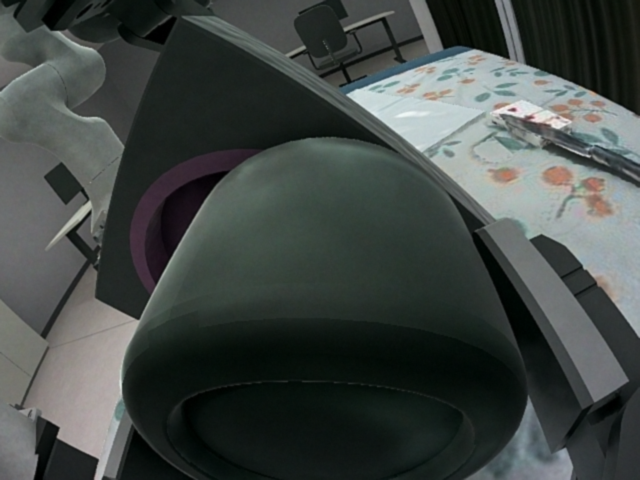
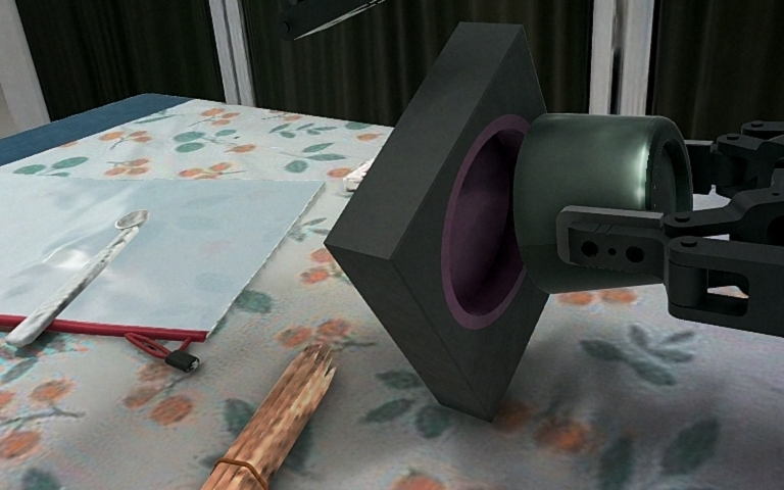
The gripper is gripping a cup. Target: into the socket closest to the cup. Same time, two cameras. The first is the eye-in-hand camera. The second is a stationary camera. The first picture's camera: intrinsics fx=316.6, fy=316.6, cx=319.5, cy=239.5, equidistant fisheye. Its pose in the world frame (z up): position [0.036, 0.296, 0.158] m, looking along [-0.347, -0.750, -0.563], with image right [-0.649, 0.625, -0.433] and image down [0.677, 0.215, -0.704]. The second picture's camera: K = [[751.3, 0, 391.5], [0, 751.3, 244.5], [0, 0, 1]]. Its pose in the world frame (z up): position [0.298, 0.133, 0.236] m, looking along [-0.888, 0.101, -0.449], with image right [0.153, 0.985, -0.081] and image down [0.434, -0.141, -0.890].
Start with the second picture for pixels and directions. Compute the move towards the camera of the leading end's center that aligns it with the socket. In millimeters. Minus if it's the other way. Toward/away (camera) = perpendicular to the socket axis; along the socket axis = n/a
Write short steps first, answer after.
The second picture: leading end at [553, 204], socket at [498, 223]
The first picture: leading end at [328, 285], socket at [257, 280]
Let g be the gap along the axis, d the offset away from the second picture's camera, and s the offset downward in the second picture
s ≈ -12.6 mm
In the second picture it looks 21.6 mm out along the axis: 0.91 g + 0.42 d + 0.01 s = 21.6
In the first picture it looks 18.6 mm across the axis (right is positive): 0.97 d + 0.24 s = 18.6
Solving: g = 13.6 mm, d = 22.3 mm
=> 22.3
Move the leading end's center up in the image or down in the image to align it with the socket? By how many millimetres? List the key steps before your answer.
Leading end at [553, 204], socket at [498, 223]
Gap along the axis ≈ 13.6 mm
Pushed straight in, it lands at [525, 198]
Its miss has a component of 29.5 px up in the image
Scale that way ≈ 2.34 px/mm
Offset = 29.5 / 2.34 = 12.6 mm
=> Down, 12.6 mm
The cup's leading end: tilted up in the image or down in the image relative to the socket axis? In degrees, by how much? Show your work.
Leading end at [553, 204]
50 mm back along its center line: [673, 199]
If it were straight, that would be at [672, 225]
The difference has a component of 24.9 px up in the image
At about 2.56 px/mm, that's 24.9 / 2.56 = 9.7 mm
Its tail end leans asin(9.7 / 50) = 11° that way, so its leading end points down in the image
=> Down, 11°
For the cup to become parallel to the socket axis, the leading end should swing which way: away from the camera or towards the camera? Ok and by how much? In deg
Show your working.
If it were straight, the cup would be seen about 69° from end-on
It's seen about 66° from end-on
Its tail end leans 69 - 66 = 3° towards the camera, so its leading end points away from the camera
=> Towards, 3°
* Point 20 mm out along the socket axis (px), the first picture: [248, 329]
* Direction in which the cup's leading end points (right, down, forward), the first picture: [0.05, -0.46, 0.89]
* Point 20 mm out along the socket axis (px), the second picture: [542, 232]
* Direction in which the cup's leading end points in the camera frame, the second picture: [-0.81, 0.00, 0.59]
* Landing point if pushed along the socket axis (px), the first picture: [327, 252]
